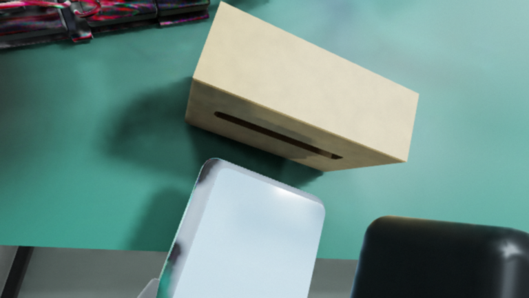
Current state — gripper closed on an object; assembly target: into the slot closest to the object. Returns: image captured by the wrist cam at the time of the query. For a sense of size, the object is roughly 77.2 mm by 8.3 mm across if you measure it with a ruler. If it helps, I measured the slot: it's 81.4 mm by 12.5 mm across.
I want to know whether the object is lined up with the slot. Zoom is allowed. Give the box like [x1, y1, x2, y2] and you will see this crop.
[160, 8, 450, 298]
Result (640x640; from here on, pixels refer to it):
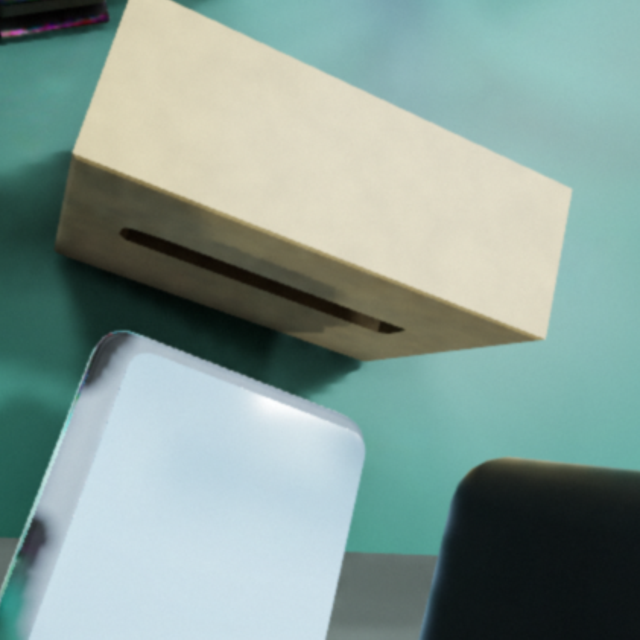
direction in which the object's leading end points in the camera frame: [0.28, -0.89, 0.35]
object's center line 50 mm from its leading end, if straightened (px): x=186, y=569
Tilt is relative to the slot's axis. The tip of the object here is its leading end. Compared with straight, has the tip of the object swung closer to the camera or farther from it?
farther
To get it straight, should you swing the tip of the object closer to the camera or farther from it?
closer
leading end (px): x=241, y=376
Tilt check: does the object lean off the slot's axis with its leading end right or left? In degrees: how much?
right, 0.7 deg
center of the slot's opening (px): x=265, y=284
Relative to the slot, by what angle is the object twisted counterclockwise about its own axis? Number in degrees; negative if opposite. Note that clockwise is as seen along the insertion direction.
0.0
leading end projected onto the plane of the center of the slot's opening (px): x=265, y=288
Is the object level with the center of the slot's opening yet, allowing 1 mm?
no
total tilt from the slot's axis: 7.8 deg
